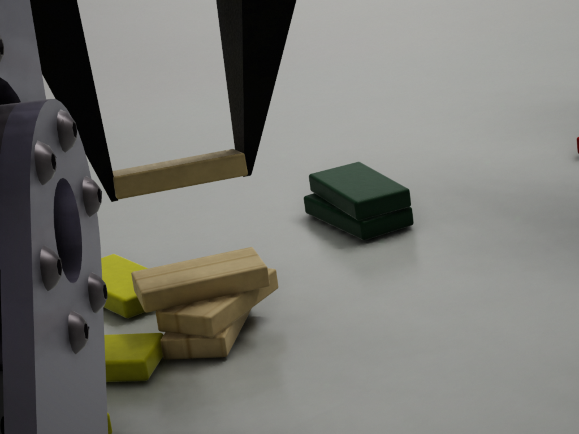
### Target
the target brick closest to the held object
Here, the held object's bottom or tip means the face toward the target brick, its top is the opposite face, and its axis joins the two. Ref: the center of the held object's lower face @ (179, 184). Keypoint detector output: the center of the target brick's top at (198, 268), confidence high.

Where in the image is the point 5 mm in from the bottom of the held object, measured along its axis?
(176, 168)
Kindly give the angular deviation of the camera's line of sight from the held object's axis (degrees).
84 degrees
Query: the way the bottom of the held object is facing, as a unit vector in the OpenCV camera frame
[0.16, 0.98, 0.13]
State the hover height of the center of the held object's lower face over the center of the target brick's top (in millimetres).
30 mm
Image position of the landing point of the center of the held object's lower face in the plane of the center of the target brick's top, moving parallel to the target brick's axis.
(193, 276)
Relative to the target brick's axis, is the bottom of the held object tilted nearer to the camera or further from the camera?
nearer
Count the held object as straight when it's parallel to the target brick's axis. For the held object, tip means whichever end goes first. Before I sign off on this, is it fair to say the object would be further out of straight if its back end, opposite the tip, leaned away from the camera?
Yes
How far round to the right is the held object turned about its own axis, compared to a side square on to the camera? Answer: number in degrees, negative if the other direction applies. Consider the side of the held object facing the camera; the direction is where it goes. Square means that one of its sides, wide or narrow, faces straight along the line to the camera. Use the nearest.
+6
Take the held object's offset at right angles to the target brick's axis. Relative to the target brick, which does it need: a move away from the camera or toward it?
away
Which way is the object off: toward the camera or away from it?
Toward the camera, 6 mm.
